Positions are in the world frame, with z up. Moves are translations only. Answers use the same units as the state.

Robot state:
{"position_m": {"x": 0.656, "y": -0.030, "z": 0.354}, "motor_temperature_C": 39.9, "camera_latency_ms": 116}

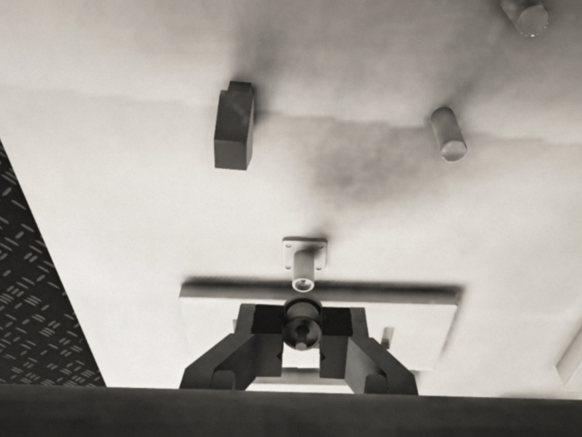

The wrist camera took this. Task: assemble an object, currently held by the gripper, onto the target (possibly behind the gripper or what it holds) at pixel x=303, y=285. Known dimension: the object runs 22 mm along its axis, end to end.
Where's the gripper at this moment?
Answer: {"x": 0.656, "y": -0.030, "z": 0.354}

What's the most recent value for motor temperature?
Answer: 39.9 C

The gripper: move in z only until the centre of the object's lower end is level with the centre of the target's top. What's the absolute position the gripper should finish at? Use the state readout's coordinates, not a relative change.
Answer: {"x": 0.656, "y": -0.030, "z": 0.341}
